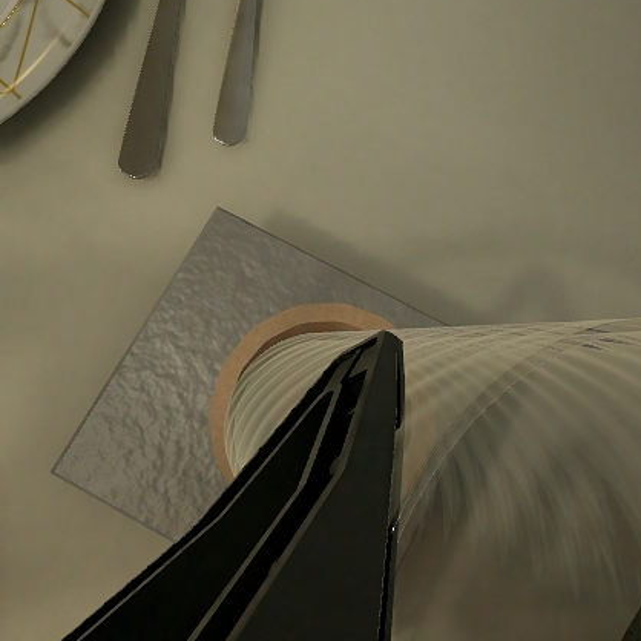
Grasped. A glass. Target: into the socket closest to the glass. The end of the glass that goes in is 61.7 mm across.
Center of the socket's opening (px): [323, 413]
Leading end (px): [314, 423]
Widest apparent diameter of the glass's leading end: 187 px
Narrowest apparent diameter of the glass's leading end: 169 px
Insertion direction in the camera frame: [-0.04, 0.28, 0.96]
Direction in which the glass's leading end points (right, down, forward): [-0.39, 0.03, 0.92]
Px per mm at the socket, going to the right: 3.0
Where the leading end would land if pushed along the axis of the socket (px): [317, 426]

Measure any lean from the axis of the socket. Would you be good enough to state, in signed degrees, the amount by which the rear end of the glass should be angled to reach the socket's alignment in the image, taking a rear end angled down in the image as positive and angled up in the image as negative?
-13.6°

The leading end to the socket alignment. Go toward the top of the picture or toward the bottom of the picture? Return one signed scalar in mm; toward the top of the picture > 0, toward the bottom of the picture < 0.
4

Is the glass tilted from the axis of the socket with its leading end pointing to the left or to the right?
Left

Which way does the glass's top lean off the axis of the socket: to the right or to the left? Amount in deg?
20.8° right
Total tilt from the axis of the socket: 25.2°
